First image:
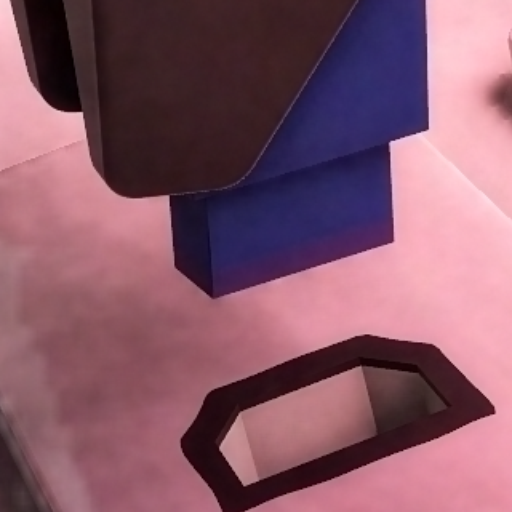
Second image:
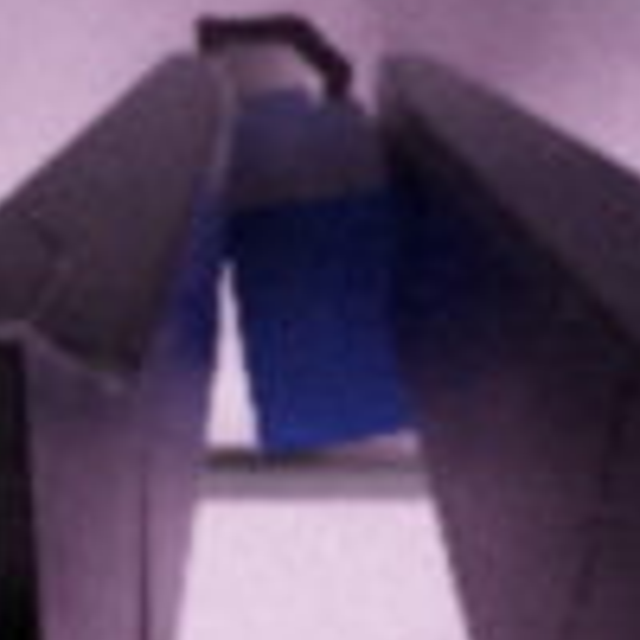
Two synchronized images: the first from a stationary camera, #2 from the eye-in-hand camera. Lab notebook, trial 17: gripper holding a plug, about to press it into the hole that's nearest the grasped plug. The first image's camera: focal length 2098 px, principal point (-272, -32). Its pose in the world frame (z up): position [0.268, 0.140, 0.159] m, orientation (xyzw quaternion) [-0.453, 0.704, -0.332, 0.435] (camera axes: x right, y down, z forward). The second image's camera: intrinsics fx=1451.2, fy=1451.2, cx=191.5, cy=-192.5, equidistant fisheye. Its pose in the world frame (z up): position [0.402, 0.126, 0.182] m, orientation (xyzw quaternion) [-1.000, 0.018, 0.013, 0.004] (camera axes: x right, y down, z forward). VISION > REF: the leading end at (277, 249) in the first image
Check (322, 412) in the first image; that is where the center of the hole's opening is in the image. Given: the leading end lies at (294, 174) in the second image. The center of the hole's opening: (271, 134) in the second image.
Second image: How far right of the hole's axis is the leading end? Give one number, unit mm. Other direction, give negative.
+1.6
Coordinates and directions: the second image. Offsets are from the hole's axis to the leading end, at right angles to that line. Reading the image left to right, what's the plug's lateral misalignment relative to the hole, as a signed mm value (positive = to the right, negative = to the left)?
+1.6 mm
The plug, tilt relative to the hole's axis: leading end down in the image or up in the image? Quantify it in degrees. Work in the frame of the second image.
11° up
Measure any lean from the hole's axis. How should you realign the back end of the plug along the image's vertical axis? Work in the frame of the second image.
Tilt it up
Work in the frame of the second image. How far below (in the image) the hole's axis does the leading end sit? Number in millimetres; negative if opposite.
+0.2
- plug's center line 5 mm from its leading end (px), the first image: (274, 195)
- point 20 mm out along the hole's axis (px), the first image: (273, 219)
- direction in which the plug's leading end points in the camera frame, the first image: [0.14, 0.93, 0.35]
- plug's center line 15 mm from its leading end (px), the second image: (308, 254)
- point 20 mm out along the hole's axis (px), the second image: (277, 184)
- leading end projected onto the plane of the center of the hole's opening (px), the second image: (287, 136)
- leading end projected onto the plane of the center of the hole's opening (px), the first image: (316, 401)
